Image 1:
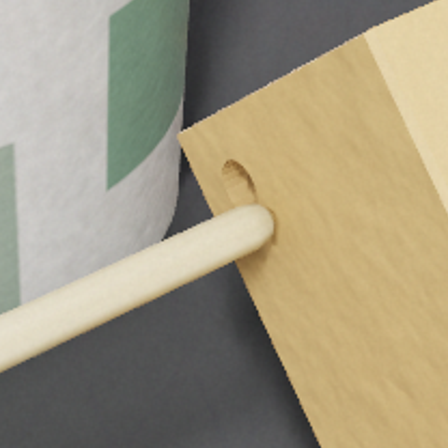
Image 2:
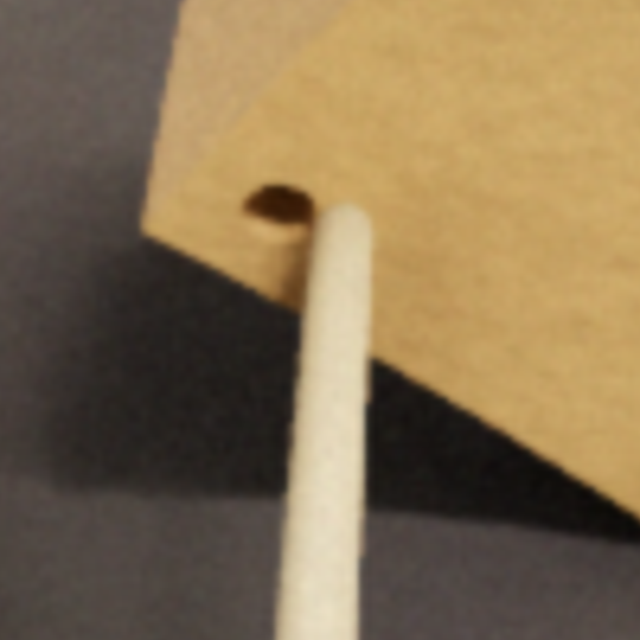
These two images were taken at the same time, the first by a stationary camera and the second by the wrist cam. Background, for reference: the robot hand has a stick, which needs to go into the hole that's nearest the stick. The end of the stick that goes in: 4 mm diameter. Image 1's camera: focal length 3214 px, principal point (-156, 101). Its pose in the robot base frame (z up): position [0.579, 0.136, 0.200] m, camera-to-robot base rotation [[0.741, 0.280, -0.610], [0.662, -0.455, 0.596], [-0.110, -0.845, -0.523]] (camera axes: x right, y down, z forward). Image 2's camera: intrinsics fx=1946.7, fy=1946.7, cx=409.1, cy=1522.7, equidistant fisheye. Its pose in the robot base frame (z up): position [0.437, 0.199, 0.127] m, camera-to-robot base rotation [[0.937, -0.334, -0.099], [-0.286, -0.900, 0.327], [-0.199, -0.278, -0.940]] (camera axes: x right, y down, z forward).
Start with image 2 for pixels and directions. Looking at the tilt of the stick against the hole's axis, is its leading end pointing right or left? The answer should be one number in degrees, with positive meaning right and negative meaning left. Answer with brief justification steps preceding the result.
Leading end at (343, 216)
30 mm back along its center line: (321, 544)
If it were straight, that would be at (327, 532)
The difference has a component of 5.4 px left
At about 18.91 px/mm, that's 5.4 / 18.91 = 0.3 mm
Its rear end leans asin(0.3 / 30) = 1° that way, so its leading end points right
Answer: 1
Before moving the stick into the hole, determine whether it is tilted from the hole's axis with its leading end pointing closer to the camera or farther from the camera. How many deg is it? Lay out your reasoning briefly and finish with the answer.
Leading end at (343, 216)
30 mm back along its center line: (321, 544)
If it were straight, that would be at (327, 532)
The difference has a component of 13.1 px farther from the camera
At about 12.91 px/mm, that's 13.1 / 12.91 = 1.0 mm
Its rear end leans asin(1.0 / 30) = 2° that way, so its leading end points closer to the camera
Answer: 2 degrees closer
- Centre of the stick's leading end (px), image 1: (267, 218)
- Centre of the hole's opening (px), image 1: (240, 187)
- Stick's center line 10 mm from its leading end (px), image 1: (163, 267)
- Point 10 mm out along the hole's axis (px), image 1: (138, 232)
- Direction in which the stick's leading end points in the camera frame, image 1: [0.86, -0.37, 0.36]
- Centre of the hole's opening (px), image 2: (279, 213)
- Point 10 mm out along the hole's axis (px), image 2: (270, 305)
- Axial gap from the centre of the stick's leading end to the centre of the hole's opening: 0.3 mm
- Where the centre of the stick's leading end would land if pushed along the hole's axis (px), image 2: (343, 214)
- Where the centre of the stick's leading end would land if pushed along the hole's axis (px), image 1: (270, 217)
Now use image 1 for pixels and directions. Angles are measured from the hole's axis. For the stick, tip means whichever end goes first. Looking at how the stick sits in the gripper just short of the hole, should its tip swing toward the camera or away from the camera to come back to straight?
Its tip should swing 2° away from the camera.
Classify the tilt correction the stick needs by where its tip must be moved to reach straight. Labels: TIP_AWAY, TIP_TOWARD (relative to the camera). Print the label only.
TIP_AWAY
